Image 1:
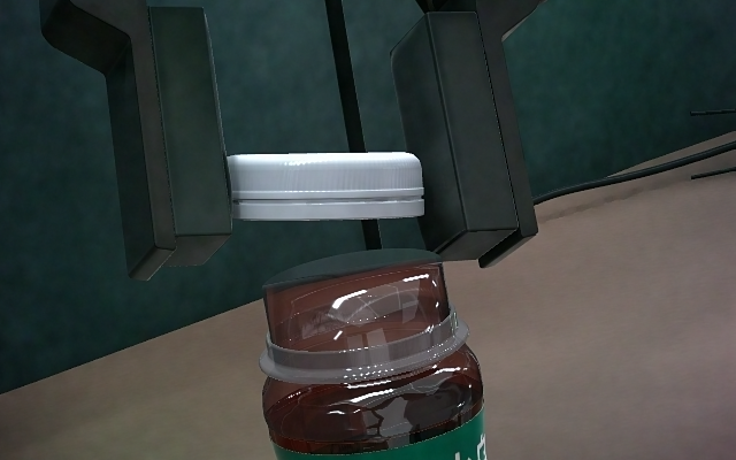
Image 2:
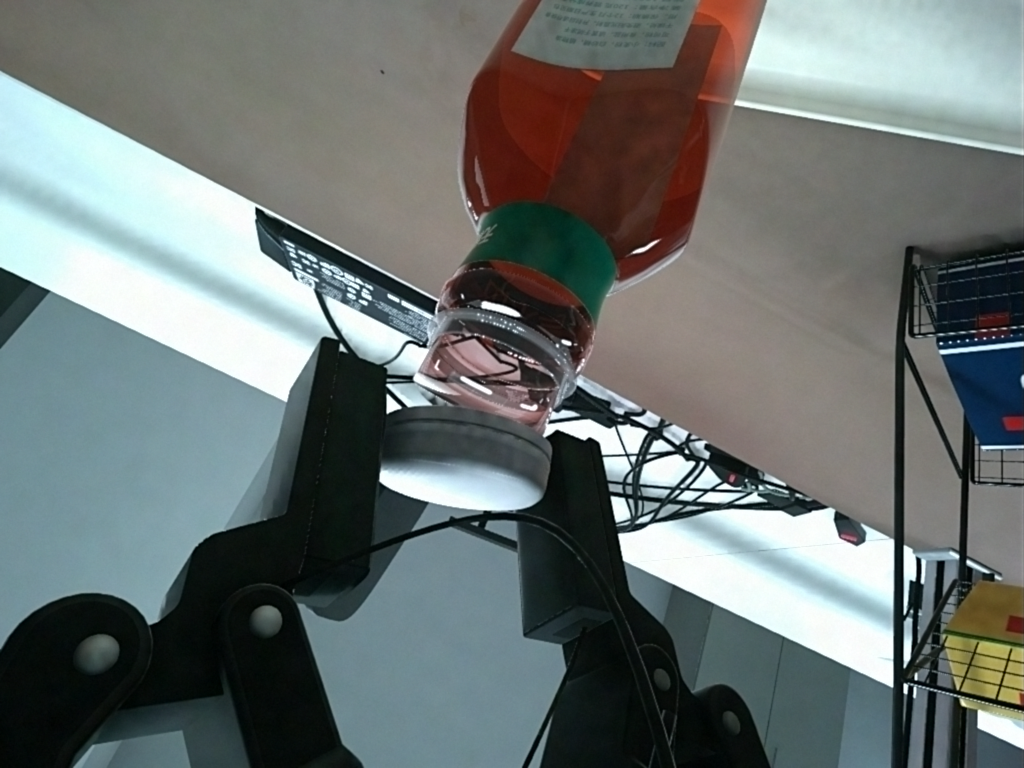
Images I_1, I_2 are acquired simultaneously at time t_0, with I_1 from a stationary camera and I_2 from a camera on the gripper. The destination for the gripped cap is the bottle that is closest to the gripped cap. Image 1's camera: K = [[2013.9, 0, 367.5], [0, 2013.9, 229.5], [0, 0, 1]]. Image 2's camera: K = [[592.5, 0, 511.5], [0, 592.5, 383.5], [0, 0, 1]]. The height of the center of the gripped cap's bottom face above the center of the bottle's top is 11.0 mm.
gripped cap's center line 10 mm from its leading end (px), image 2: (458, 481)
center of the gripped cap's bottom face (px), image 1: (320, 216)
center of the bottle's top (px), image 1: (351, 273)
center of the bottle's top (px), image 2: (478, 407)
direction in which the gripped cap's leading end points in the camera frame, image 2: [0.13, -0.90, 0.42]
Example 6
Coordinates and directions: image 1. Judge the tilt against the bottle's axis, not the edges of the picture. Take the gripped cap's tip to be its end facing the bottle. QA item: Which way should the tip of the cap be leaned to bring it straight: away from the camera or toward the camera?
The tip should be leaned 11° away from the camera.
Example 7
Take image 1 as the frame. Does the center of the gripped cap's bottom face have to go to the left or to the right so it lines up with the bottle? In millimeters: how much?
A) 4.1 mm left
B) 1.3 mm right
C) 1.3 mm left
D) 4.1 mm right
D
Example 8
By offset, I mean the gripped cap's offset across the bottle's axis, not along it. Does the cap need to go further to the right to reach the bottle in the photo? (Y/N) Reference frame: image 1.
Y
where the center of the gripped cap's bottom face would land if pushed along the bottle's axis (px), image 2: (483, 399)
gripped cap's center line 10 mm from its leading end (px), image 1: (319, 164)
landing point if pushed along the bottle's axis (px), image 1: (329, 270)
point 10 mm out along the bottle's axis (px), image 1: (343, 223)
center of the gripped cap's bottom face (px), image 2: (465, 439)
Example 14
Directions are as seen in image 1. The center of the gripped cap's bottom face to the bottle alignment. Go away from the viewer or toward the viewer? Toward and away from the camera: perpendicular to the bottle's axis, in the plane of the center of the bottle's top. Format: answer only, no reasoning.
toward
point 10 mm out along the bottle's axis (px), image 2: (462, 442)
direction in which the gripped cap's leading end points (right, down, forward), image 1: [0.02, 1.00, 0.04]
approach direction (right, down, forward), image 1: [0.15, 0.96, 0.23]
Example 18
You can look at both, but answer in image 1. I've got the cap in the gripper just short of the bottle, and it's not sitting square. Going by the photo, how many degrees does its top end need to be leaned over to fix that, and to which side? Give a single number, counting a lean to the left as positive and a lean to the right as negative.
8°
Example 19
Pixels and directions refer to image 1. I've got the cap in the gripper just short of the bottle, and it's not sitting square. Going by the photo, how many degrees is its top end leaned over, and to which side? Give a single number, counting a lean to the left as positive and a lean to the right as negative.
-8°
